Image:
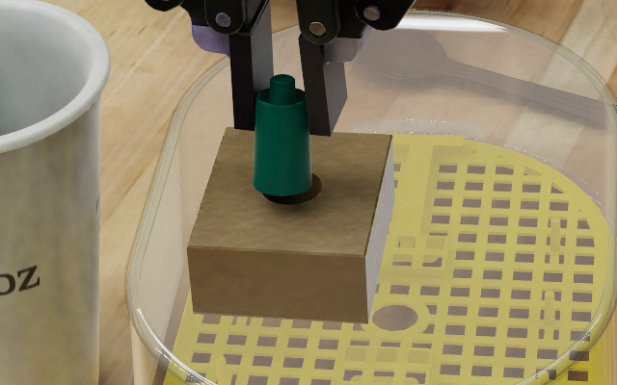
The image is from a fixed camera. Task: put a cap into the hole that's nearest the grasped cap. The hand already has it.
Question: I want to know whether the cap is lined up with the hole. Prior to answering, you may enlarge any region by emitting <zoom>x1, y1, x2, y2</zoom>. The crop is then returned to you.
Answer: <zoom>140, 40, 420, 320</zoom>
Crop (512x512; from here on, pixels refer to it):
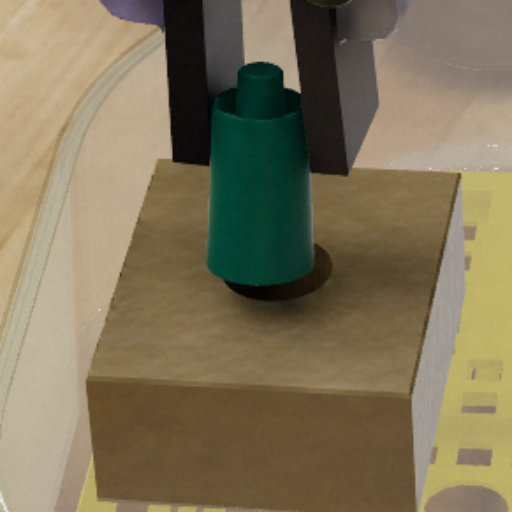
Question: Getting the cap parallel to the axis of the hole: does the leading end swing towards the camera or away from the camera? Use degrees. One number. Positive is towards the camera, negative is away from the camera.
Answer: -11
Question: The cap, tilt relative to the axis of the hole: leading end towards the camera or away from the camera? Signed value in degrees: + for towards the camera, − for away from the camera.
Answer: 11
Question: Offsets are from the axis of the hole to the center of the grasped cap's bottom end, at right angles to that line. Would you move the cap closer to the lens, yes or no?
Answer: No
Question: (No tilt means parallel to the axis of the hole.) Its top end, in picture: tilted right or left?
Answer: right
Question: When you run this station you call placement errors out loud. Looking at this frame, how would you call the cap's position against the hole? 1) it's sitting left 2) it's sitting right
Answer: 1
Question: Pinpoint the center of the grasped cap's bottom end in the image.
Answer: [260, 263]
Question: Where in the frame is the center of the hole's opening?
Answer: [276, 268]
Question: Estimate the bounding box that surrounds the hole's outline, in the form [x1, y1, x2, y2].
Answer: [221, 236, 332, 301]
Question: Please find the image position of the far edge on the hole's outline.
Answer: [274, 235]
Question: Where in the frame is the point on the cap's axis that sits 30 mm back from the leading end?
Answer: [260, 102]
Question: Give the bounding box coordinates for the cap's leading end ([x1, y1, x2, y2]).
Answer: [206, 241, 314, 285]
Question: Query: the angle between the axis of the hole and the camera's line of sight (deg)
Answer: 54°
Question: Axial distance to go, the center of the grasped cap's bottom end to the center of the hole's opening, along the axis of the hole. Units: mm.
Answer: 6.9 mm
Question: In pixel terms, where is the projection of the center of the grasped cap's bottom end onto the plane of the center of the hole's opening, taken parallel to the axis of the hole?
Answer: [262, 295]
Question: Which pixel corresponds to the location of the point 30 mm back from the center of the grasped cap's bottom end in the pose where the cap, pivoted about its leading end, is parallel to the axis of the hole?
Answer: [250, 118]
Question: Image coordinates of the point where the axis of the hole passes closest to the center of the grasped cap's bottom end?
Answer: [274, 236]
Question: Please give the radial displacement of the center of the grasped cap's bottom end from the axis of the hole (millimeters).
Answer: 8.4 mm
